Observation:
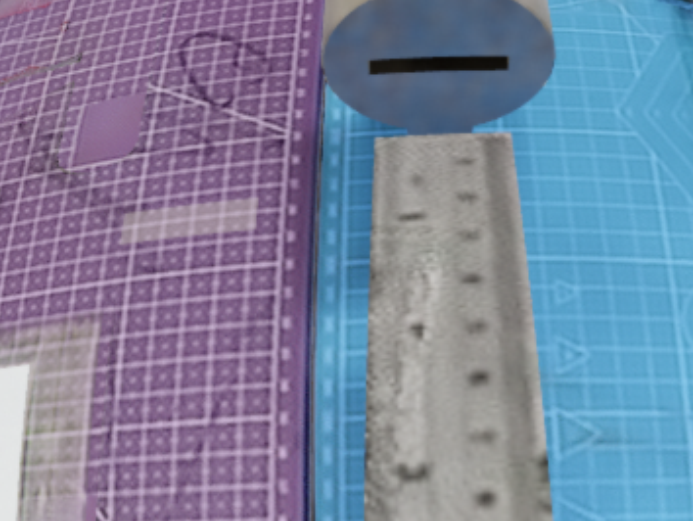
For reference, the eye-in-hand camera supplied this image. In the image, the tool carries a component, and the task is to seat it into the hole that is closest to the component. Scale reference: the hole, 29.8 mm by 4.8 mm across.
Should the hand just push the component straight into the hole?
No. Swing the component's rear end 13° further from the camera, pivoting on its leading end. Move the component 4.1 mm further from the camera. Then slide it straight in.
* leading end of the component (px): (443, 136)
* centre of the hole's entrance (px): (438, 64)
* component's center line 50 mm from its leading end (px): (451, 338)
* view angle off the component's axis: 39°
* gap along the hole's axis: 23.8 mm
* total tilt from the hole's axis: 13°
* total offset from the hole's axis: 4.1 mm
